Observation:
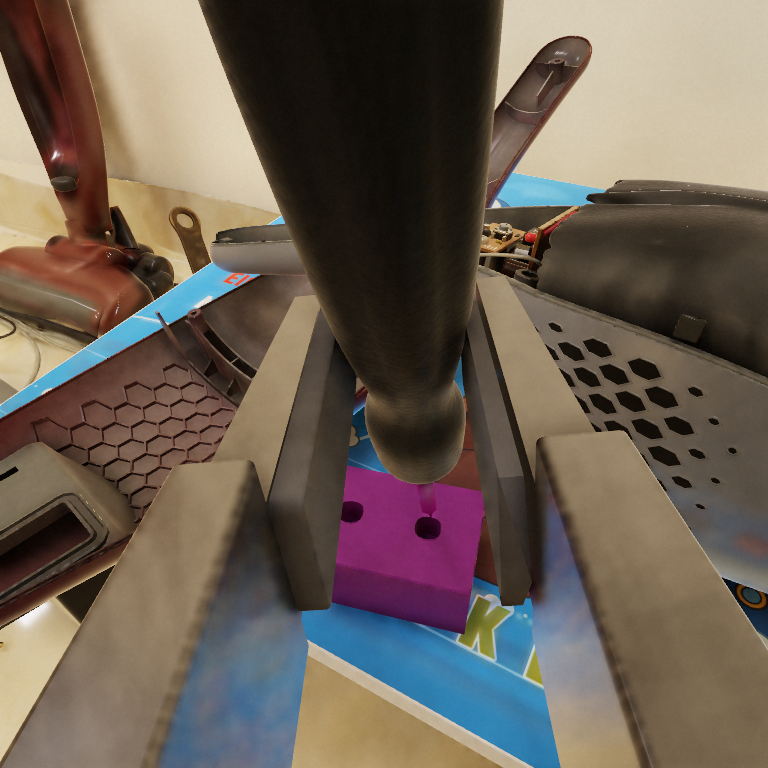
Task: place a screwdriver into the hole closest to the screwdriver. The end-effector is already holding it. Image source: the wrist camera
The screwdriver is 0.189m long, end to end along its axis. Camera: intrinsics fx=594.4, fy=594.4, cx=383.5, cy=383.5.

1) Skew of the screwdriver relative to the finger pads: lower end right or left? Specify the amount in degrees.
0.6° left
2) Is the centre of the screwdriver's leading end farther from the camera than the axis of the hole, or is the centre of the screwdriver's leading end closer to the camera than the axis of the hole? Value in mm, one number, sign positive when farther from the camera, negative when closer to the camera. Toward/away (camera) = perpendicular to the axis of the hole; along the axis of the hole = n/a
2
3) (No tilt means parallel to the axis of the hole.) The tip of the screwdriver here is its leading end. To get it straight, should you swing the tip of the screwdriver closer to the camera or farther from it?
closer
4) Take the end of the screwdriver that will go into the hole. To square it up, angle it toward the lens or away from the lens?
Toward the lens
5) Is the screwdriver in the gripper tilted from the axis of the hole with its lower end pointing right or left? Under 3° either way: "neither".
neither
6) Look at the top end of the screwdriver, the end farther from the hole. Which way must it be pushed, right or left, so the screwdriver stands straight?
Right
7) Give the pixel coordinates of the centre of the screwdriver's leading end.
(429, 513)
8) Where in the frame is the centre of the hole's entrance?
(427, 527)
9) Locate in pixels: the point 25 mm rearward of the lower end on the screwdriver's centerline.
(427, 496)
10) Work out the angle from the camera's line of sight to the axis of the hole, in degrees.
34.9
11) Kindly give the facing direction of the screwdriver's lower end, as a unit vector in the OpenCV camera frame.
[0.10, 0.40, 0.91]
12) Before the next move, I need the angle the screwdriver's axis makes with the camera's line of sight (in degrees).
11.3
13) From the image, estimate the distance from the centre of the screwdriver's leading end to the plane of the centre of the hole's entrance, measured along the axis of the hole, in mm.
5
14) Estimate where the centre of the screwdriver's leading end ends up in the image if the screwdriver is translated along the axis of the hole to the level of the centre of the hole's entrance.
(429, 523)
